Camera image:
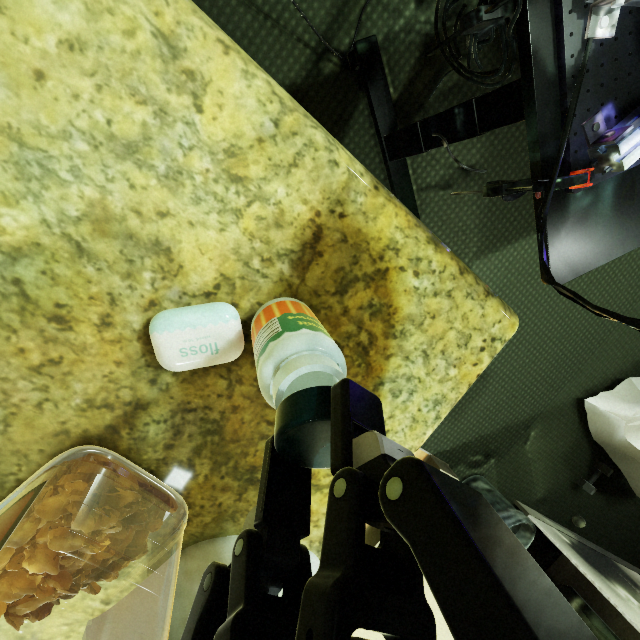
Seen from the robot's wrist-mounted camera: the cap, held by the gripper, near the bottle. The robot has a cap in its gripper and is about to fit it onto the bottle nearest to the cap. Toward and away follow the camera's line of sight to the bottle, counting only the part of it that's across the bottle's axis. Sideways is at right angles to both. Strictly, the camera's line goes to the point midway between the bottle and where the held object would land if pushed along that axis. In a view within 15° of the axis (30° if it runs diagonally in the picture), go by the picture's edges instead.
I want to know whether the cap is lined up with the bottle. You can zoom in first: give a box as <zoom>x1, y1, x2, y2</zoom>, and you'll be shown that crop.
<zoom>230, 320, 420, 510</zoom>
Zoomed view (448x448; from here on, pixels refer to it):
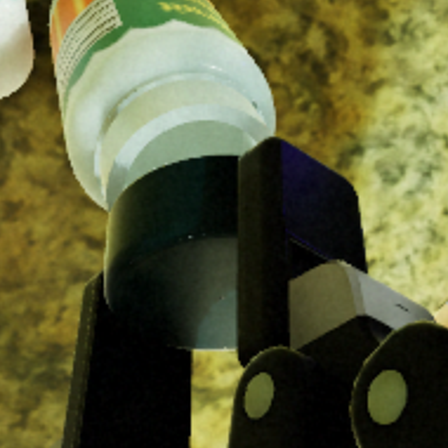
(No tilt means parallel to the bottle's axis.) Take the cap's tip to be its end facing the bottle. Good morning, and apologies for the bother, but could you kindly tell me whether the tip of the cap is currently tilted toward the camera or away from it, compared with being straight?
Toward
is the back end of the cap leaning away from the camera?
yes
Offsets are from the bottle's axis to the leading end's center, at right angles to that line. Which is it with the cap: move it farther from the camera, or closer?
Move it farther from the camera, 5 mm.
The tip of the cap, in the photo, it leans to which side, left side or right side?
right
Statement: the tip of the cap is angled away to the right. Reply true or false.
true
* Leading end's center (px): (218, 224)
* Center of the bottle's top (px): (197, 186)
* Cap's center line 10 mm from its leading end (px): (221, 273)
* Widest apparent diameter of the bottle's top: 185 px
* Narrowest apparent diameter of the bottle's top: 152 px
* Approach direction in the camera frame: [-0.25, -0.31, 0.92]
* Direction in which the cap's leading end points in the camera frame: [-0.04, -0.64, 0.77]
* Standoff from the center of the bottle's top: 21 mm
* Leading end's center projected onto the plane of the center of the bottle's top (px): (193, 167)
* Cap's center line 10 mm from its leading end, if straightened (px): (233, 257)
